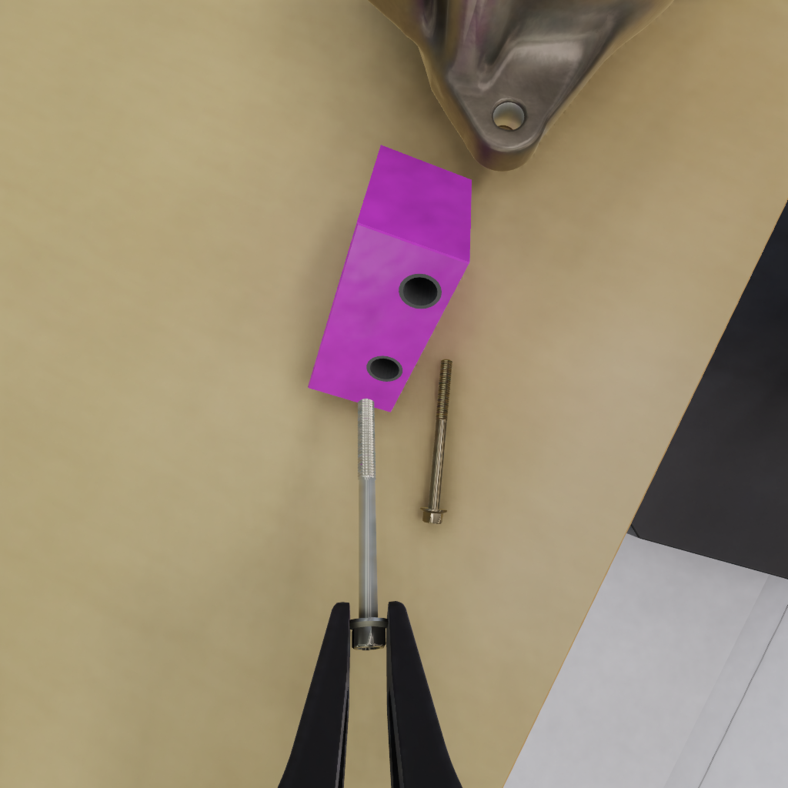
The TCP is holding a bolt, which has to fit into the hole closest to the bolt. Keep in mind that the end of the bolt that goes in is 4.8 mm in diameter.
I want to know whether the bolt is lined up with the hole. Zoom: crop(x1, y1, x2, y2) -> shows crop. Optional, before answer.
crop(270, 290, 470, 490)
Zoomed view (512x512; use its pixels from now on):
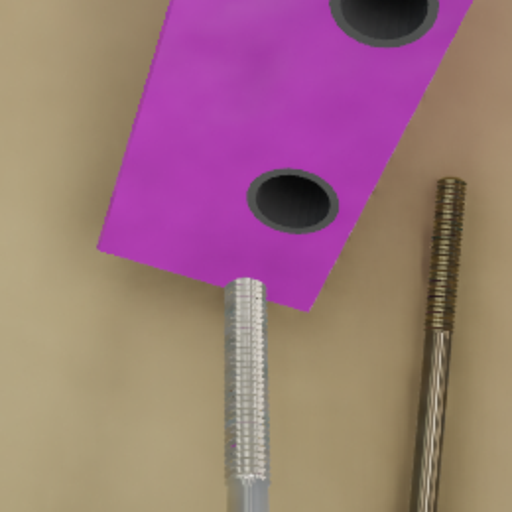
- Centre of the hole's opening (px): x=292, y=202
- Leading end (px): x=245, y=284
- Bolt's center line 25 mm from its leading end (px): x=247, y=491
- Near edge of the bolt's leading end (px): x=247, y=273
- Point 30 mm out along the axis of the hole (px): x=258, y=399
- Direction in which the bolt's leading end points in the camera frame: [-0.04, -0.83, 0.55]
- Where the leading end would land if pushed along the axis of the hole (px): x=267, y=174
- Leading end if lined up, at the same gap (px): x=273, y=311
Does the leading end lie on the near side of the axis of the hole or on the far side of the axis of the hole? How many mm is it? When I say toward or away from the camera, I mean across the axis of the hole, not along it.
Near side, 3.8 mm
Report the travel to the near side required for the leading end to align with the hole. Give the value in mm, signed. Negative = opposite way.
-3.8
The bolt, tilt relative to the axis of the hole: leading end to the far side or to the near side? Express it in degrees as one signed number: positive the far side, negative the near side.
-6
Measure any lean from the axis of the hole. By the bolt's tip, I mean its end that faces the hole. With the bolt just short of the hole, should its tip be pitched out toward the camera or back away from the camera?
Back away from the camera
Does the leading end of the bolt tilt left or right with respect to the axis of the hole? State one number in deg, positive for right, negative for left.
-10
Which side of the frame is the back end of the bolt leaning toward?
Right
